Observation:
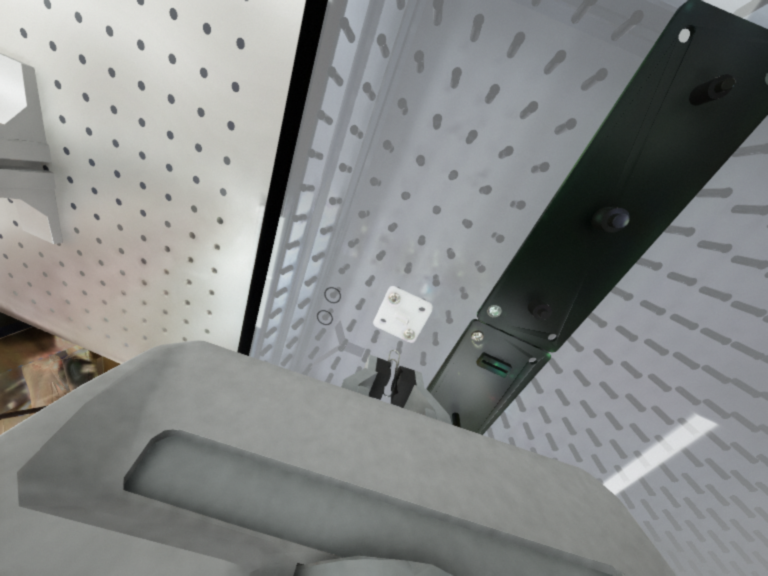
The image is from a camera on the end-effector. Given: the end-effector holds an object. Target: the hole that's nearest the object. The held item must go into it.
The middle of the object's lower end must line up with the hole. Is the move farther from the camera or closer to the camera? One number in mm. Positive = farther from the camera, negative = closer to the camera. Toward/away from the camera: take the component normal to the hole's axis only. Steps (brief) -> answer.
Leading end at [395, 350], hole at [401, 320]
Gap along the axis ≈ 33.0 mm
Pushed straight in, it lands at [400, 326]
Its miss has a component of 6.5 px farther from the camera
Scale that way ≈ 1.07 px/mm
Offset = 6.5 / 1.07 = 6.1 mm
Answer: -6.1
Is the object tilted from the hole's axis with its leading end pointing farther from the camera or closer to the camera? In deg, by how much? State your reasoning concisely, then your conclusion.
Leading end at [395, 350]
30 mm back along its center line: [388, 389]
If it were straight, that would be at [388, 379]
The difference has a component of 11.5 px farther from the camera
At about 1.3 px/mm, that's 11.5 / 1.3 = 8.8 mm
Its back end leans asin(8.8 / 30) = 17° that way, so its leading end points closer to the camera
Answer: 17 degrees closer
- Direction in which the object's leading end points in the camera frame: [0.18, -0.61, 0.77]
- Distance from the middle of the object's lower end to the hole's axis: 6.1 mm
